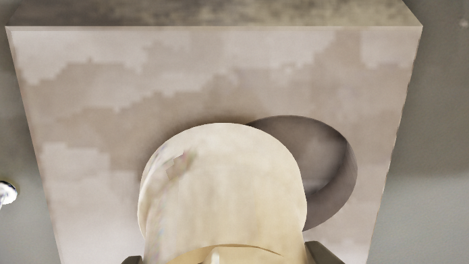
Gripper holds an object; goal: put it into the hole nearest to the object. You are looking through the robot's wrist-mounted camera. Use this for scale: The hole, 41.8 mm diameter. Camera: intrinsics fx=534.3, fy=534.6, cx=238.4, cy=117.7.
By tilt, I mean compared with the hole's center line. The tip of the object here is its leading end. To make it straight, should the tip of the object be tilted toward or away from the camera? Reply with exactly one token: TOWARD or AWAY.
TOWARD
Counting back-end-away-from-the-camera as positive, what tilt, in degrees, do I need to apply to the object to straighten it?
2 degrees
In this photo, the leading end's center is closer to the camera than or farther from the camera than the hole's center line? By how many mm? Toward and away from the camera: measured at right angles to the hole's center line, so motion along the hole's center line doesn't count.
closer, 3 mm
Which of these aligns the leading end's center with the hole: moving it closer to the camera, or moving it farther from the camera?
farther
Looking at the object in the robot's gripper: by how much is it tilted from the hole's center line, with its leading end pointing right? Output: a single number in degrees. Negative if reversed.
0
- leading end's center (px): (221, 189)
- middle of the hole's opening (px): (280, 180)
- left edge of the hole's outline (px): (201, 190)
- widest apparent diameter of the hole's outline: 157 px
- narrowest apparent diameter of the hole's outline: 119 px
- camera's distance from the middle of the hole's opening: 14.2 cm
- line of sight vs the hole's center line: 42 degrees
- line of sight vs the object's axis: 39 degrees
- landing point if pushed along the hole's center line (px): (221, 177)
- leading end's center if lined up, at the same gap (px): (282, 192)
